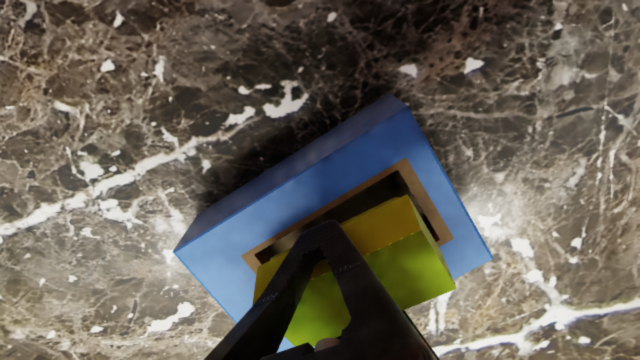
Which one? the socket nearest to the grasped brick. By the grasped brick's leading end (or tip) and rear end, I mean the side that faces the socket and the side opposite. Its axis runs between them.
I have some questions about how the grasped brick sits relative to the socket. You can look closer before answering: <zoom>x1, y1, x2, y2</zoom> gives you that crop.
<zoom>160, 30, 470, 340</zoom>
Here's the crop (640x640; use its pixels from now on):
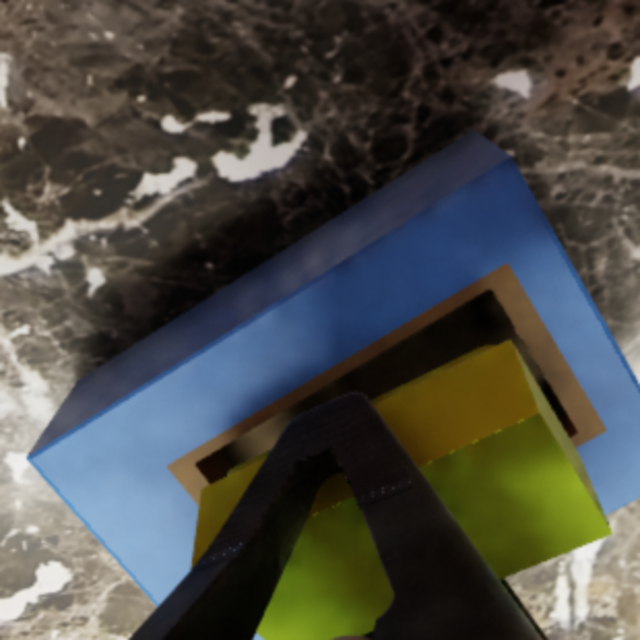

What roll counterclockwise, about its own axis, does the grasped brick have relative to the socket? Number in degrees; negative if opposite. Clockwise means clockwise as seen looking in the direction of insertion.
-1

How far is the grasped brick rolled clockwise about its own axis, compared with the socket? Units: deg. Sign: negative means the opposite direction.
1

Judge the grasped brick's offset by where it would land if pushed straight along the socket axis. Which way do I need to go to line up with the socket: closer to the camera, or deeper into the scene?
Deeper into the scene.

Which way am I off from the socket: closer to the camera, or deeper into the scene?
Closer to the camera.

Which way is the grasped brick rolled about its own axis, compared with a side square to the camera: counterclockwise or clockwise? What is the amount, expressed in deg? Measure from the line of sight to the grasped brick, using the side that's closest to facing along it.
23° counterclockwise

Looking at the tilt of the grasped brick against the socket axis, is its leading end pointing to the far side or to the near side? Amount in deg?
14° to the near side

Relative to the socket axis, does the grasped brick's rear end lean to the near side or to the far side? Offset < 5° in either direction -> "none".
Far side

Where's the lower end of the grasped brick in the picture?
(386, 453)

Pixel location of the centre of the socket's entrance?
(385, 448)

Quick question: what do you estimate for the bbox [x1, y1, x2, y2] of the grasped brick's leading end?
[220, 337, 555, 550]

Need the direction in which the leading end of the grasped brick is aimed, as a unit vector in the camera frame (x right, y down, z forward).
[-0.04, -0.55, 0.84]

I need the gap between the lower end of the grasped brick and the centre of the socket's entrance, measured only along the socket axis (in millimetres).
7.5

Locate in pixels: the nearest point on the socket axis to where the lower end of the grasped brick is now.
(388, 467)

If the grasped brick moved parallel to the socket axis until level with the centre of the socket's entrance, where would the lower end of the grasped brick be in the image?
(383, 434)

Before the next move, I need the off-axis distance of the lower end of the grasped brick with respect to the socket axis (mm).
3.2
